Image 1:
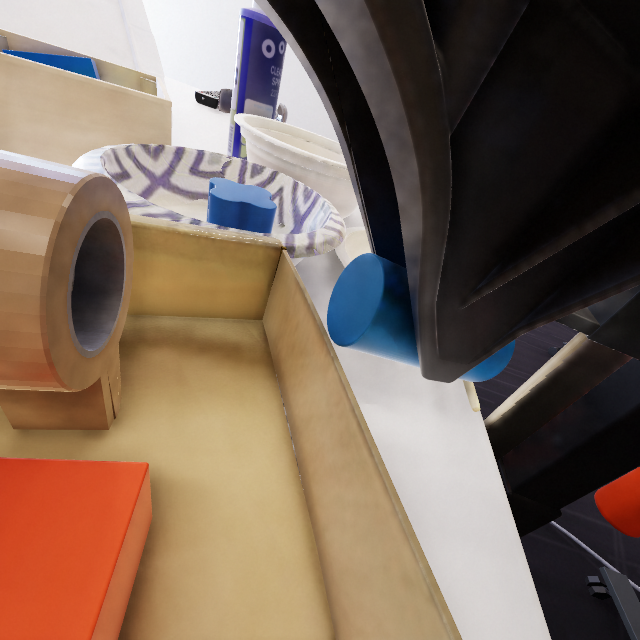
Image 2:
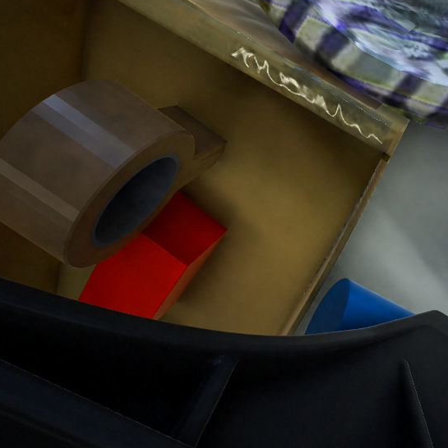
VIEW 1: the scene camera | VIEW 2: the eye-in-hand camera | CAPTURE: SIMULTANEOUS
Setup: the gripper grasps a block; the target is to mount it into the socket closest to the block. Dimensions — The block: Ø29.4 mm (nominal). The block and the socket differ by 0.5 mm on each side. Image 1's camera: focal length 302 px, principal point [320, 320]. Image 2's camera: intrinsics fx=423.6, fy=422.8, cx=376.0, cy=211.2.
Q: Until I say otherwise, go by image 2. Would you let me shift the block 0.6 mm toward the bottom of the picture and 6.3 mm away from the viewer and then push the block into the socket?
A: Not yet. Swing the block's tail end 8° toward the bottom of the picture and 8° toward the viewer, pivoting on its leading end. Then make that move, and slide it straight in.
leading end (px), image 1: [351, 298]
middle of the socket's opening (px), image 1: [102, 285]
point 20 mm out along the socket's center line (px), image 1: [195, 298]
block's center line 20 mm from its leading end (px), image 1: [400, 316]
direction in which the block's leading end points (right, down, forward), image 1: [-0.86, -0.27, -0.43]
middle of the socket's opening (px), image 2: [138, 200]
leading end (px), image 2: [322, 323]
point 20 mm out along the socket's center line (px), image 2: [197, 240]
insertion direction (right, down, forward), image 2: [-0.80, -0.59, -0.10]
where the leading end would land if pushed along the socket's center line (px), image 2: [133, 193]
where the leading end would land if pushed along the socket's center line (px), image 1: [108, 259]
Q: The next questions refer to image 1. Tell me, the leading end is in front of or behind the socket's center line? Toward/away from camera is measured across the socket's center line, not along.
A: behind
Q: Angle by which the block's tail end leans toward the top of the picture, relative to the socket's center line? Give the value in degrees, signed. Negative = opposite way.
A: -9
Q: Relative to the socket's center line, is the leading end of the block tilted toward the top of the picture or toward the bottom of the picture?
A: up
